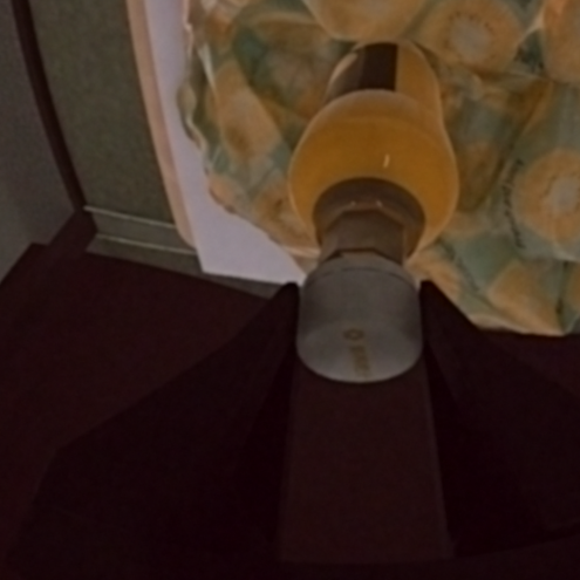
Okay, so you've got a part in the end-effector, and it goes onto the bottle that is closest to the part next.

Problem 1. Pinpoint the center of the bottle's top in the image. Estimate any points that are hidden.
(361, 278)

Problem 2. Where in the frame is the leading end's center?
(359, 294)

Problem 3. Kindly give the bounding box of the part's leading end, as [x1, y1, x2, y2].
[301, 255, 418, 326]

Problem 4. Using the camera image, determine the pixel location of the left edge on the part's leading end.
(300, 290)

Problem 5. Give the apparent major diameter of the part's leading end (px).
118

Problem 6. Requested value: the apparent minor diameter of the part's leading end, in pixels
71

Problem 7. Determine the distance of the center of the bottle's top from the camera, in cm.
12.8 cm

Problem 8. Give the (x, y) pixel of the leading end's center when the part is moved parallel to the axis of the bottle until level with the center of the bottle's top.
(362, 274)

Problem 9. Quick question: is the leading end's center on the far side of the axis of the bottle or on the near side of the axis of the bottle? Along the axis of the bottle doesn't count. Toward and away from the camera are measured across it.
near side

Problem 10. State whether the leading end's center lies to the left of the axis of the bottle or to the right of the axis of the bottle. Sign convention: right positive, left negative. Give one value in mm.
0.1

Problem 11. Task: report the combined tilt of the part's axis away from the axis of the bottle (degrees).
5.4
